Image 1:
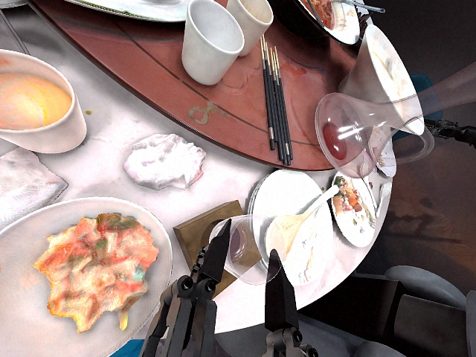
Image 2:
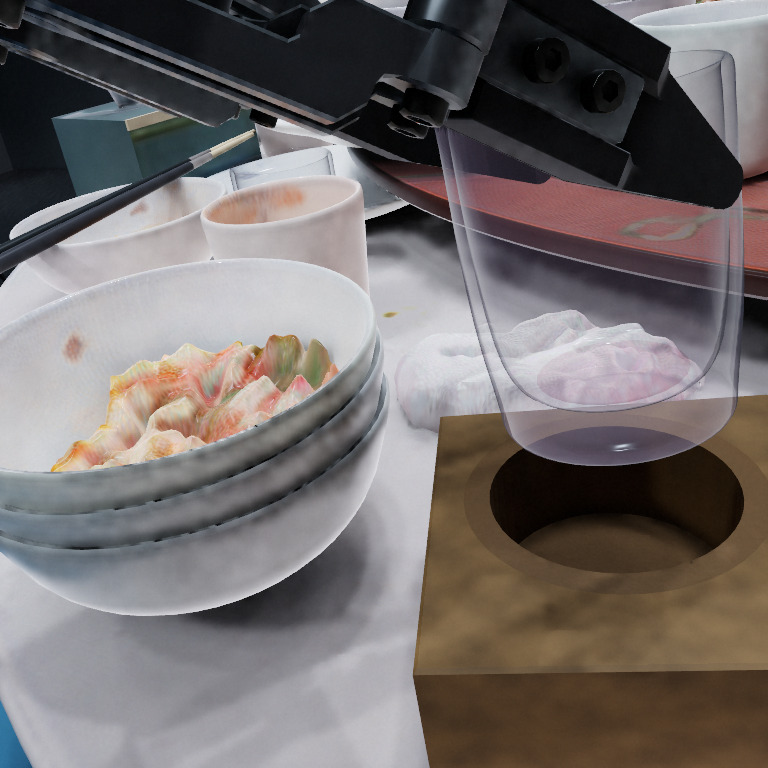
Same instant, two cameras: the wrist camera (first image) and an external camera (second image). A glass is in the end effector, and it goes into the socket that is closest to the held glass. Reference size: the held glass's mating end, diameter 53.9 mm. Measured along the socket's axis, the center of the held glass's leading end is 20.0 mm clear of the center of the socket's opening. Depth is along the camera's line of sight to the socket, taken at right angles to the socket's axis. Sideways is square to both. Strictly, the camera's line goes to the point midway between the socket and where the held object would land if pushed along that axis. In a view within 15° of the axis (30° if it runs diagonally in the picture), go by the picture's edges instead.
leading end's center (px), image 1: (229, 240)
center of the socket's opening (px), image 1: (221, 241)
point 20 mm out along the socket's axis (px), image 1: (228, 243)
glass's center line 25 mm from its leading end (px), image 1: (237, 242)
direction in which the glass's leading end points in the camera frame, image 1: [-0.40, 0.25, 0.88]
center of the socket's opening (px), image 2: (611, 490)
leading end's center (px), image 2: (616, 409)
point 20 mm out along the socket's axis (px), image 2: (609, 415)
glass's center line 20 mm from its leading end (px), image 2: (605, 325)
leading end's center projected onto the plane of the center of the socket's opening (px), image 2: (617, 484)
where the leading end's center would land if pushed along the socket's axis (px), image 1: (222, 239)

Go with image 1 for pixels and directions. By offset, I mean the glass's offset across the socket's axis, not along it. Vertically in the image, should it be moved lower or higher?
Lower

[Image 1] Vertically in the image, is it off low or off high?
High

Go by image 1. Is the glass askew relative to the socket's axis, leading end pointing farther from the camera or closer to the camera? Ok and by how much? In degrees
6 degrees farther
